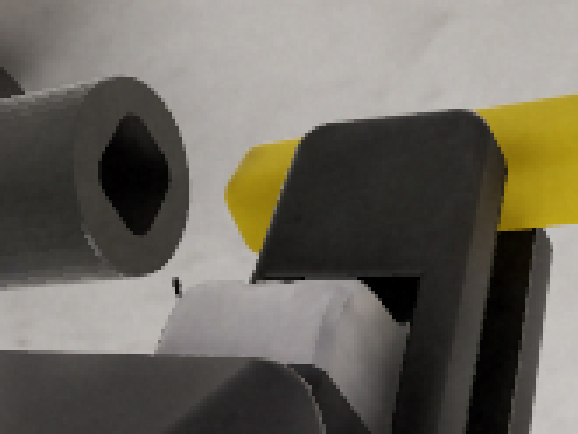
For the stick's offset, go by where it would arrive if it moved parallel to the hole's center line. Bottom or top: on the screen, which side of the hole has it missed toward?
bottom

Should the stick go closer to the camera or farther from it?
Farther

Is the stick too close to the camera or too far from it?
Too close

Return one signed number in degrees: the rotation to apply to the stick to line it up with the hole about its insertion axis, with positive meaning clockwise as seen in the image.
-8.0

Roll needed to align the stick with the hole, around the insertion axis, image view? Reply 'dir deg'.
ccw 8.0

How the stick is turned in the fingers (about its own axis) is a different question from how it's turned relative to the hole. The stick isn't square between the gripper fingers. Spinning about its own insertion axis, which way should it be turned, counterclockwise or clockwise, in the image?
counterclockwise

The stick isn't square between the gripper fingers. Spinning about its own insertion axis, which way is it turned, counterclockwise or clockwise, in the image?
clockwise

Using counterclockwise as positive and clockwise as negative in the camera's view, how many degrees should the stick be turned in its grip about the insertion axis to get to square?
+12.8°
